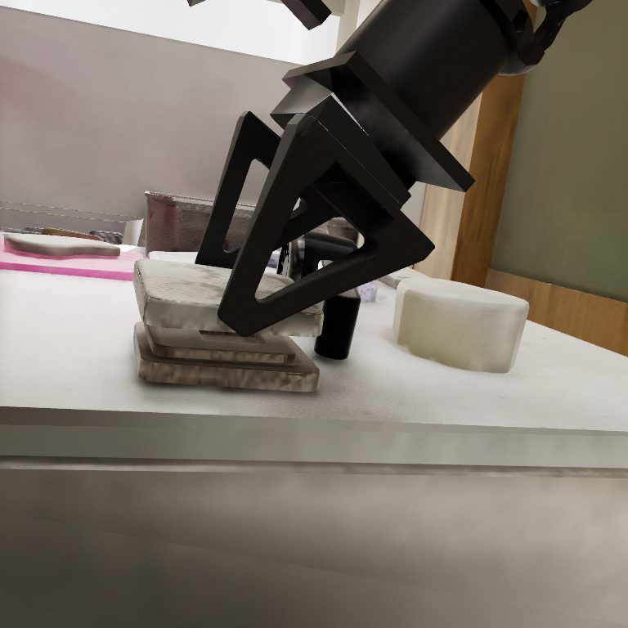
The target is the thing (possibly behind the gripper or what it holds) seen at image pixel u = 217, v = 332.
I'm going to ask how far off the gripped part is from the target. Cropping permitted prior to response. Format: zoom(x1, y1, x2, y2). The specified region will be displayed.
zoom(80, 160, 380, 460)
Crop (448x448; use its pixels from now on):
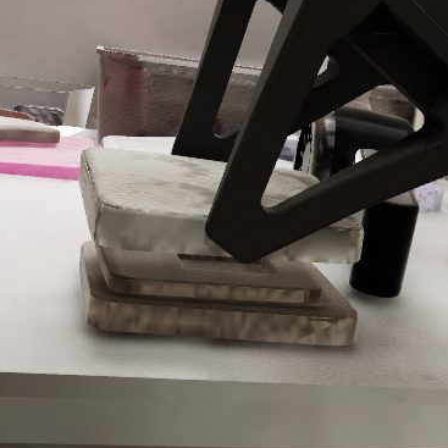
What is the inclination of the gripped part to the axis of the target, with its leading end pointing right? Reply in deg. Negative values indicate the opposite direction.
0
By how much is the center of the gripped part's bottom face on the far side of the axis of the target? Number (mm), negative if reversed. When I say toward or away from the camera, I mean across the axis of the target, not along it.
-25.9
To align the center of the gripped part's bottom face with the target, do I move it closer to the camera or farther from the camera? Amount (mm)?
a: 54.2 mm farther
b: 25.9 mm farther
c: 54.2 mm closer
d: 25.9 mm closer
b
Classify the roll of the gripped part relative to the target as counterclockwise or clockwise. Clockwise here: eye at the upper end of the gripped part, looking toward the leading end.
Counterclockwise
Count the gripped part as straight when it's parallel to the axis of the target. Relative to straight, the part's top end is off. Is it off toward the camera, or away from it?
toward
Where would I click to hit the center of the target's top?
(205, 256)
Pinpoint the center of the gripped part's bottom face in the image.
(219, 216)
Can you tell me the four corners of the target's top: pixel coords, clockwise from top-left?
(97, 227), (286, 243), (329, 290), (100, 274)
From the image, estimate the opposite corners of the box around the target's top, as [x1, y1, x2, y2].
[97, 227, 329, 290]
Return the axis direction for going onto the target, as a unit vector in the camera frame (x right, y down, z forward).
[-0.14, 0.98, 0.17]
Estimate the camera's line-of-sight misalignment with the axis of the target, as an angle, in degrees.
77 degrees
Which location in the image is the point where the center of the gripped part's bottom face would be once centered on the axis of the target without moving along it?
(211, 201)
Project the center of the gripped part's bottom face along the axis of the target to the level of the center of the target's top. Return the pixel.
(212, 276)
